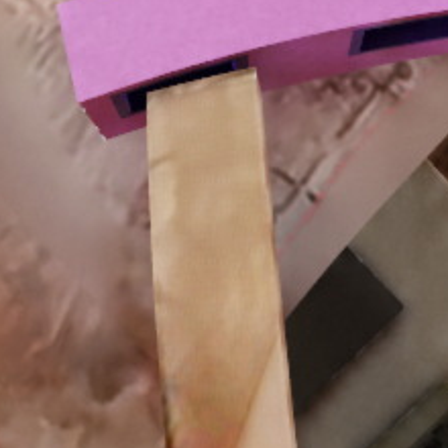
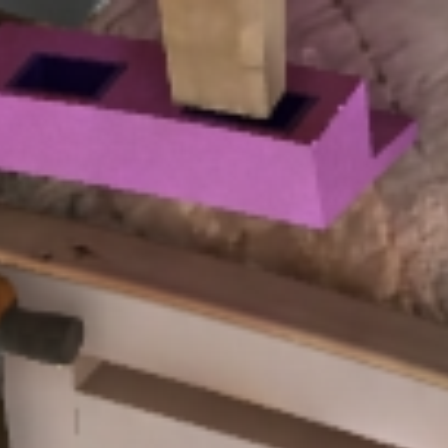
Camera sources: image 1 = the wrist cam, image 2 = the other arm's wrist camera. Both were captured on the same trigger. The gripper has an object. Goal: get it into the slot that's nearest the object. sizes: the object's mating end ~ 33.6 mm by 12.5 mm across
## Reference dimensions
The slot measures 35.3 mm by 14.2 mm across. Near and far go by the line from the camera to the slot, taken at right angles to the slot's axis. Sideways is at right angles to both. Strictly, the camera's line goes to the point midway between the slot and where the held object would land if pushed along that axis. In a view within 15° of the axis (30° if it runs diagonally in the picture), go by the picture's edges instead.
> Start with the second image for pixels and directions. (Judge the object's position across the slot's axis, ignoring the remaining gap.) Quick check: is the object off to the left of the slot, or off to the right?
It's off to the left.

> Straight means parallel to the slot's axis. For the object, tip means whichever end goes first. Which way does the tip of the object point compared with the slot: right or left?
Left

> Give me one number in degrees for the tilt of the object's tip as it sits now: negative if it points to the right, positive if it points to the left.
+2°

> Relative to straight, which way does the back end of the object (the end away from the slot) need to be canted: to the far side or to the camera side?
Far side

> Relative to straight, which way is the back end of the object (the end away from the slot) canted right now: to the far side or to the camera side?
Camera side

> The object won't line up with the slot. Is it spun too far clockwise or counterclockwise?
It's spun 6° too far counterclockwise.

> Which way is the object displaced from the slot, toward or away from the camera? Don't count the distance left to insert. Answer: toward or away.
away

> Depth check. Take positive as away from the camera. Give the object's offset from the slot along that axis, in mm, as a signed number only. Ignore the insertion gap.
+3.5
